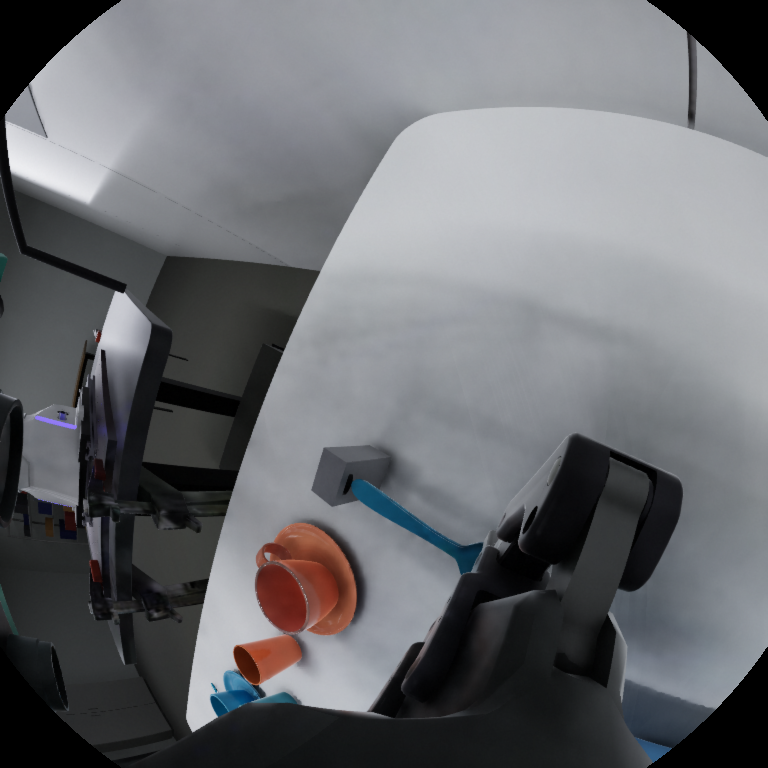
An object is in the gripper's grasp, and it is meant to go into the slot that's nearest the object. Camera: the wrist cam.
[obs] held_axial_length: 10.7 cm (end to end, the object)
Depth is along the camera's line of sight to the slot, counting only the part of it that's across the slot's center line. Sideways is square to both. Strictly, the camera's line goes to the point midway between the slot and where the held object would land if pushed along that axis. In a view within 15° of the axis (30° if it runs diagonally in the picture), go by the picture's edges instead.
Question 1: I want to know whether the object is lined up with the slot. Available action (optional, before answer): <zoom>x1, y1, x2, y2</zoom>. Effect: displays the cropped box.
<zoom>300, 450, 410, 560</zoom>
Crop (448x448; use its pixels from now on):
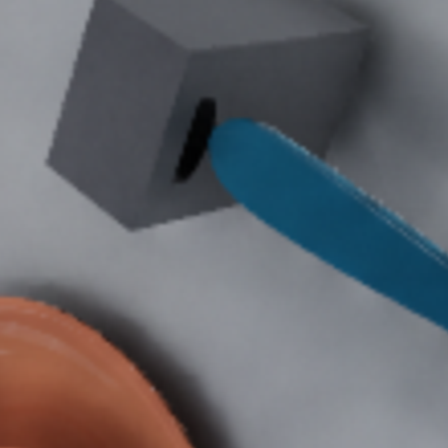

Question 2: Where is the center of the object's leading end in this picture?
[215, 136]

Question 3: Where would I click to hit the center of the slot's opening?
[198, 140]

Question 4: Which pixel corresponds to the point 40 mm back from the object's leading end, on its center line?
[440, 279]

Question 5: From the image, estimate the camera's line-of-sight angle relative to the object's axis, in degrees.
59°

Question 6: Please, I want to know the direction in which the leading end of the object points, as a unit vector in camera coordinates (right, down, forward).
[-0.76, -0.31, 0.56]

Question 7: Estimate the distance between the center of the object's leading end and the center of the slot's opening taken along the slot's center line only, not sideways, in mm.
3.6 mm

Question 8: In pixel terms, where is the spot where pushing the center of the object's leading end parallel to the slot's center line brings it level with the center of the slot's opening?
[198, 124]

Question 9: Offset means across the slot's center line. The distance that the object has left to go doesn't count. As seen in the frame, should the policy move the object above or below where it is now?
Below

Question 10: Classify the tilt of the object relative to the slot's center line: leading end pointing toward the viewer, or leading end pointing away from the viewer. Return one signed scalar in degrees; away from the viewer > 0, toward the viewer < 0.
-1

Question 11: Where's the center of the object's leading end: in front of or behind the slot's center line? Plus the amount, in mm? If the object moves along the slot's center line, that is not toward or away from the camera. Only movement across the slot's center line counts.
in front, 2.5 mm

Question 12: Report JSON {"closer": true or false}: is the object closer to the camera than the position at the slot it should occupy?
{"closer": true}
